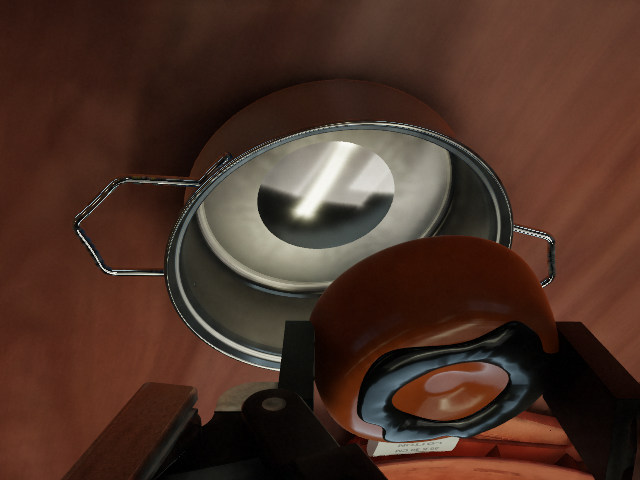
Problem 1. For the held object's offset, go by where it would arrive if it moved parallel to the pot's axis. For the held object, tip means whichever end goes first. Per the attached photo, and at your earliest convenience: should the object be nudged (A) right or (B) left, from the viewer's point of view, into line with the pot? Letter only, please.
B
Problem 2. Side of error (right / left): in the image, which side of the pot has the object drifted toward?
Right
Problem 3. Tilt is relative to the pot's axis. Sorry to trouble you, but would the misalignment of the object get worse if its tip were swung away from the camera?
No
